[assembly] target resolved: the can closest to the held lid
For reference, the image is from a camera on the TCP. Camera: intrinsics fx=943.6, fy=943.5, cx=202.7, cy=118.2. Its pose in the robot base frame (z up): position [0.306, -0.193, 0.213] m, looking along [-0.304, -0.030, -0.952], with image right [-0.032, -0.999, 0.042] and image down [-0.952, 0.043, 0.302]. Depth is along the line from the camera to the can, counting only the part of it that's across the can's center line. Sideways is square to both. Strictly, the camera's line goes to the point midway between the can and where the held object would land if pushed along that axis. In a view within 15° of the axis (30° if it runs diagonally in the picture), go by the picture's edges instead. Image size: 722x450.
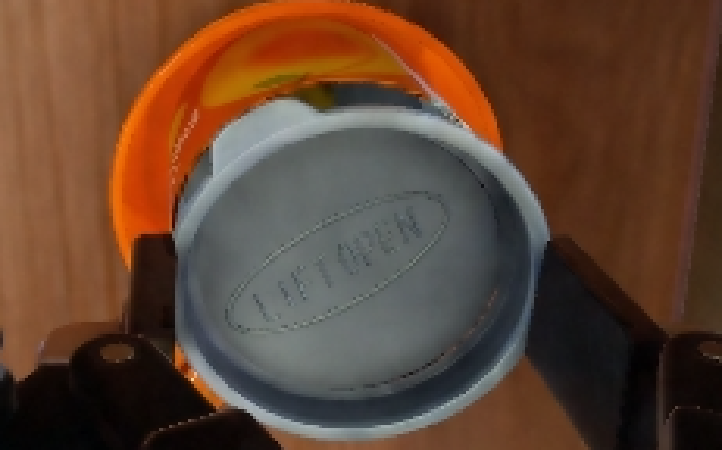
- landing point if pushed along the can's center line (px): (336, 232)
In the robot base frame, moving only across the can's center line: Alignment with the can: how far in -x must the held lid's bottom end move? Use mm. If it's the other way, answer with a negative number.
0
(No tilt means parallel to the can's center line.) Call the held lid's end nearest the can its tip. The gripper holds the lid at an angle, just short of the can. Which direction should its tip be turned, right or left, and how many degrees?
Left, 3 degrees
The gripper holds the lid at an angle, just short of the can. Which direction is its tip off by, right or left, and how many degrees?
Right, 3 degrees
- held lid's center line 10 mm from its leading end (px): (358, 291)
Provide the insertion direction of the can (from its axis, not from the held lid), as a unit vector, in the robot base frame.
[0.00, 0.00, -1.00]
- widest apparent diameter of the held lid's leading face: 337 px
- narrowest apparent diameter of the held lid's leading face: 287 px
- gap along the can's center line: 12 mm
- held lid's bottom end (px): (348, 261)
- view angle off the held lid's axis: 33 degrees
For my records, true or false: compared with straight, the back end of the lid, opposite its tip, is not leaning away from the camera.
False
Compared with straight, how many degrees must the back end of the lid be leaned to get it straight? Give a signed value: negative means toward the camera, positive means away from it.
-4°
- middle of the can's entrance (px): (336, 235)
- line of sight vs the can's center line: 27 degrees
